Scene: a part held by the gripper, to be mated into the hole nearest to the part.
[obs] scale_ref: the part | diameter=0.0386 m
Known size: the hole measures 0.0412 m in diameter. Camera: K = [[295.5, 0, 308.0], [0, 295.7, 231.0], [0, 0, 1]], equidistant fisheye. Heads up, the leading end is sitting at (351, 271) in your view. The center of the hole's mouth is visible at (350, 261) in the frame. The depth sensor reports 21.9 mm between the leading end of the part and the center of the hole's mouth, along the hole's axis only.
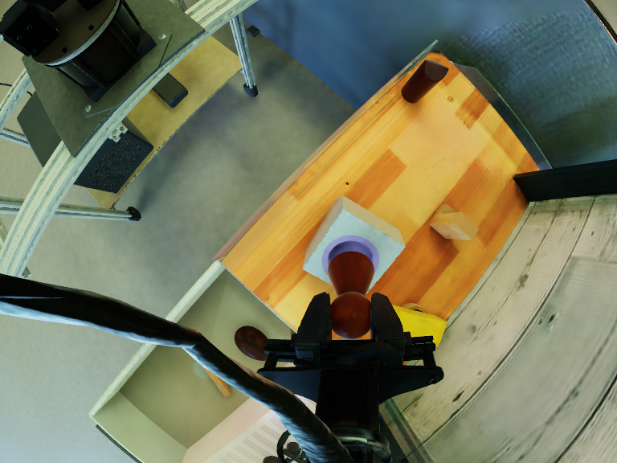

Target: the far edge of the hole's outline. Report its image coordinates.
(351, 280)

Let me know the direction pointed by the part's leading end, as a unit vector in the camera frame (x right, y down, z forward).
[0.12, -0.41, 0.90]

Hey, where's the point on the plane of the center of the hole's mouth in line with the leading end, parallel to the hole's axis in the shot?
(350, 258)

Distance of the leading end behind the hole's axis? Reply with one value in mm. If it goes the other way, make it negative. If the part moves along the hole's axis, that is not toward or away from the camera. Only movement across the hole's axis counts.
-3.5

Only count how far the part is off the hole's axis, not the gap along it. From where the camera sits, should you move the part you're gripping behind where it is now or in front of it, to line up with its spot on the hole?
Behind

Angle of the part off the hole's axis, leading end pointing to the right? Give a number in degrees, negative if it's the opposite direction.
0.8
